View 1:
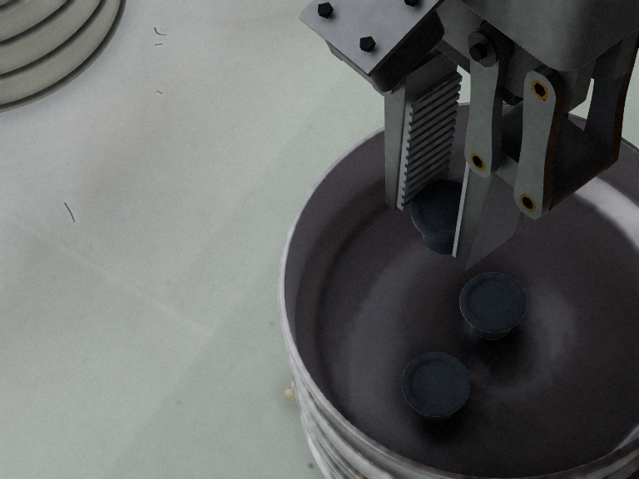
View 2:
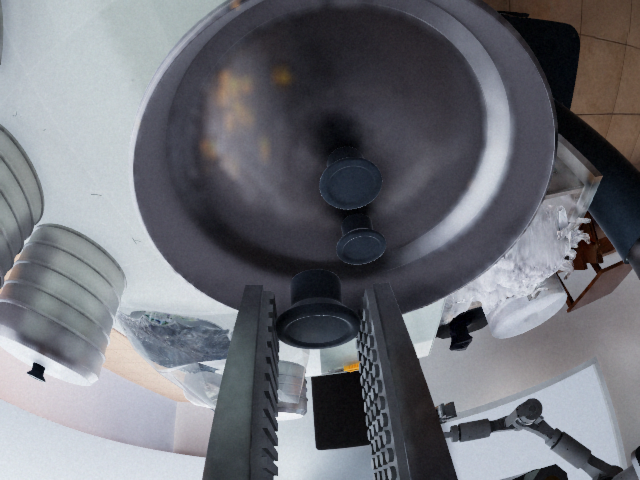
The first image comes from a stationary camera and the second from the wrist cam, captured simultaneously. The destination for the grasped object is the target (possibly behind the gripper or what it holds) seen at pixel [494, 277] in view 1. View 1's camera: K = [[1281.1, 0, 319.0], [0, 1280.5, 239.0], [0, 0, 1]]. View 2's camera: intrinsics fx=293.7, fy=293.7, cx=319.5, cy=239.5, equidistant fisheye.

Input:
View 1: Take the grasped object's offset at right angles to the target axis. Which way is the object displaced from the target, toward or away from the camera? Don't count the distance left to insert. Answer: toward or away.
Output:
away

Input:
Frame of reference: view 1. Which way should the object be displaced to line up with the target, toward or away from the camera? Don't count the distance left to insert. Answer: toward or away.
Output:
toward

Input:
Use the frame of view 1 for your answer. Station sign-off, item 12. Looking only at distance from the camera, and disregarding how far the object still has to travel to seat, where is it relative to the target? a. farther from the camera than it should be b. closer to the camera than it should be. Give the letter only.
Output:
a

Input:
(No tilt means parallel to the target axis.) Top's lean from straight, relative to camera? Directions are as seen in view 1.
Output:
3° away from the camera.

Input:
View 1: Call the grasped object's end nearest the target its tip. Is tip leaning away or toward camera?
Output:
toward

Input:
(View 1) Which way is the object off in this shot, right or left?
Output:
It's off to the left.
